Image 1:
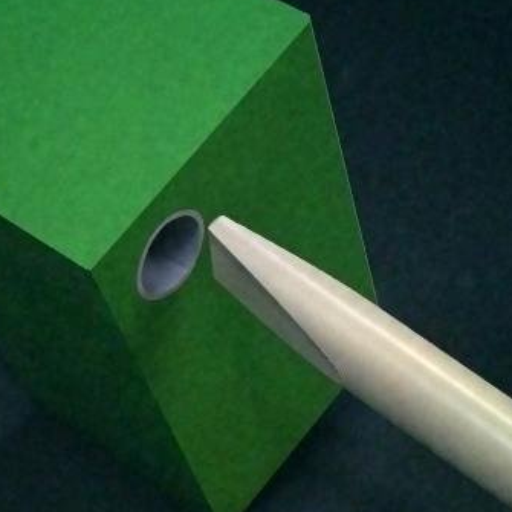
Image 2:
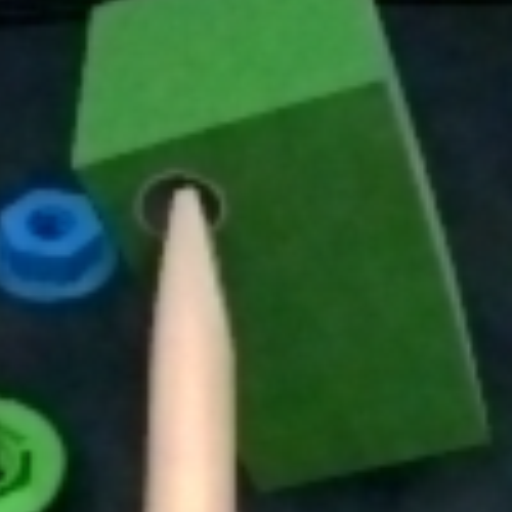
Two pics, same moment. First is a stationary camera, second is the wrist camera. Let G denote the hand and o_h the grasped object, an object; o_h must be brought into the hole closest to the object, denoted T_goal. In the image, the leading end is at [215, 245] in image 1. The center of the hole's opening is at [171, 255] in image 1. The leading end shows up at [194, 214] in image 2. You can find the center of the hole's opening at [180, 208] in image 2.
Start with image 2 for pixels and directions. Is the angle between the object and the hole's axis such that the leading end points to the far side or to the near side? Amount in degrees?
Near side, 5°

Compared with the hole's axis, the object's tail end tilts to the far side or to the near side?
Far side

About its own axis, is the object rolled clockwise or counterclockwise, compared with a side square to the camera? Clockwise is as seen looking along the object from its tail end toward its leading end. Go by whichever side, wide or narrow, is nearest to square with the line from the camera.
Counterclockwise

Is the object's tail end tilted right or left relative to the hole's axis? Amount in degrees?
Left, 1°

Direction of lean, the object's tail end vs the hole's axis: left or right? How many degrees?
Left, 1°

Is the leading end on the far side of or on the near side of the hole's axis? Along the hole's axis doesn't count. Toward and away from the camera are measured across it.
Near side

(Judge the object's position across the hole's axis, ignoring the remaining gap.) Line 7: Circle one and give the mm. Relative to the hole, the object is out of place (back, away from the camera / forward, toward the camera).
Forward, toward the camera, 4.6 mm
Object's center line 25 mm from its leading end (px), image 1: [345, 336]
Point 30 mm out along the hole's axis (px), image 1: [326, 349]
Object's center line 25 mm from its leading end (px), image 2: [193, 336]
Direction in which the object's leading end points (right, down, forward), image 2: [0.01, -0.83, 0.55]
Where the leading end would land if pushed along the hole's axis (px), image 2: [194, 187]
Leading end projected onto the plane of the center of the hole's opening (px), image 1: [181, 225]
